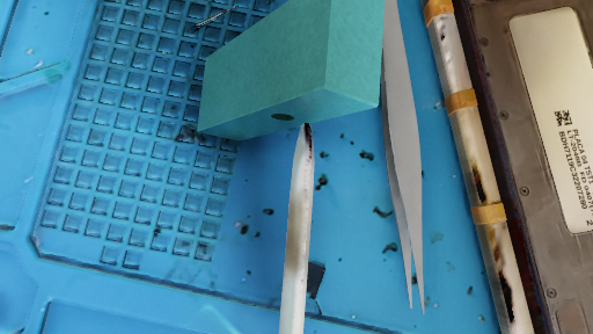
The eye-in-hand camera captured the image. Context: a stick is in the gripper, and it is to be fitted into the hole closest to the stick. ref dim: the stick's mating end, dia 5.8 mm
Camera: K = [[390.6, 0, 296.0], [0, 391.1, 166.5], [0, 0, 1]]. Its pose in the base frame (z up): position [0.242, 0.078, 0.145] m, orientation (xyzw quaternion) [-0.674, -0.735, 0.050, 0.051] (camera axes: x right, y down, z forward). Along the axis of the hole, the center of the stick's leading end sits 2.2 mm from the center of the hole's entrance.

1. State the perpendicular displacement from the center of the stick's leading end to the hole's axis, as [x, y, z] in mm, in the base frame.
[0.0, -6.7, -3.4]
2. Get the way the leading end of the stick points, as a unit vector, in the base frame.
[-1.00, -0.01, 0.00]
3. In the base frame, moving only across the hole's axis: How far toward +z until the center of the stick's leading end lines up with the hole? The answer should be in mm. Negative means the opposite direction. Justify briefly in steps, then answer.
Move to the right ≈ -6.7 mm, along [0.00, 1.00, -0.02]
Move away from the viewer ≈ 3.5 mm, along [0.00, -0.02, -1.00]
z: -6.7 × -0.02 + 3.5 × -1.0 = -3.4 mm
Answer: -3.4
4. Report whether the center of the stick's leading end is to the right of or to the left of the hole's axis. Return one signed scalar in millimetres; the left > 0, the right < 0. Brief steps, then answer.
Leading end at [306, 123], hole at [282, 117]
Gap along the axis ≈ 2.2 mm
Pushed straight in, it lands at [307, 115]
Its miss has a component of 24.3 px to the right
Scale that way ≈ 3.64 px/mm
Offset = 24.3 / 3.64 = 6.7 mm
Answer: -6.7
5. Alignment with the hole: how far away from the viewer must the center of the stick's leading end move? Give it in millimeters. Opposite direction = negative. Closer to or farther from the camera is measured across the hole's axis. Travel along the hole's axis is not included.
3.5
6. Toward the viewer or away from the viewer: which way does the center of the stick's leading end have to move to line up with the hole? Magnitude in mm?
Away, 3.5 mm
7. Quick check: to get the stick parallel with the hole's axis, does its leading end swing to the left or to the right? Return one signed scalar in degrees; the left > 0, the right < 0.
0
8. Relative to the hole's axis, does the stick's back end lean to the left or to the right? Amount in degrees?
0°
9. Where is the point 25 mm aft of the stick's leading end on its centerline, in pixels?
[299, 217]
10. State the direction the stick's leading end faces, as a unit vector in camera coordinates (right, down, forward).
[0.08, -0.99, 0.14]
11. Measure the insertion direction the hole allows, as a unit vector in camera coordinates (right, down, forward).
[0.09, -0.99, 0.14]
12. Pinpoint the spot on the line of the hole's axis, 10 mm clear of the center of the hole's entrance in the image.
[279, 152]
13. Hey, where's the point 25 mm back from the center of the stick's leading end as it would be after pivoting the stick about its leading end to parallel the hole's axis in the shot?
[298, 217]
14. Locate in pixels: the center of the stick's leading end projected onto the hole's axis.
[282, 124]
